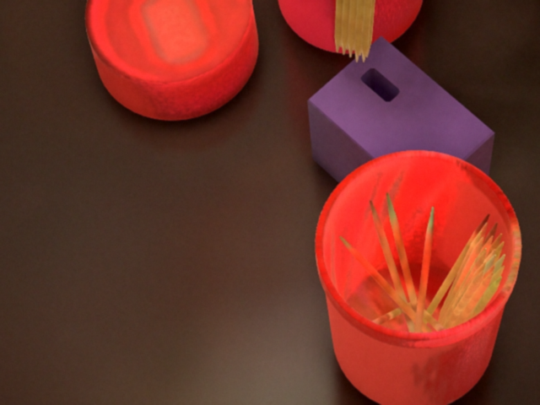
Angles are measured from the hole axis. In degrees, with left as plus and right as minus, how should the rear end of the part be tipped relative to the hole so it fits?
+2.9°
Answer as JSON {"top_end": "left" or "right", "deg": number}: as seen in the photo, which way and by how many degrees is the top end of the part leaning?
{"top_end": "right", "deg": 2.9}
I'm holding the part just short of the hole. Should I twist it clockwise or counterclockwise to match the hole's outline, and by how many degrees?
Clockwise, 17.5 degrees.
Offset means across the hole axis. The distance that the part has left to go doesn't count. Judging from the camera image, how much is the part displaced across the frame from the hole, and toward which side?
8 mm toward the left
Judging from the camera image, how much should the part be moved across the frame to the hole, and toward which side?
8 mm toward the right
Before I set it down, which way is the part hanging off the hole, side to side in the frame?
Left
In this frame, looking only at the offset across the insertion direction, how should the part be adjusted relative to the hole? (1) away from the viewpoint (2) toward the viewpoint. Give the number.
2
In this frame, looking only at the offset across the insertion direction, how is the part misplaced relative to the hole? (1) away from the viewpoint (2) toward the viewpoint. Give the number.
1
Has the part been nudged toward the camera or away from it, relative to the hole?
Away from it
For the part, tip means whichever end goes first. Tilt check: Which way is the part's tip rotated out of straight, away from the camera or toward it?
The tip is rotated 2.7° toward the camera.
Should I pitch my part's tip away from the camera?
Yes.
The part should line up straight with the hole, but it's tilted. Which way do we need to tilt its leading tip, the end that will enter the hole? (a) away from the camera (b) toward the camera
a
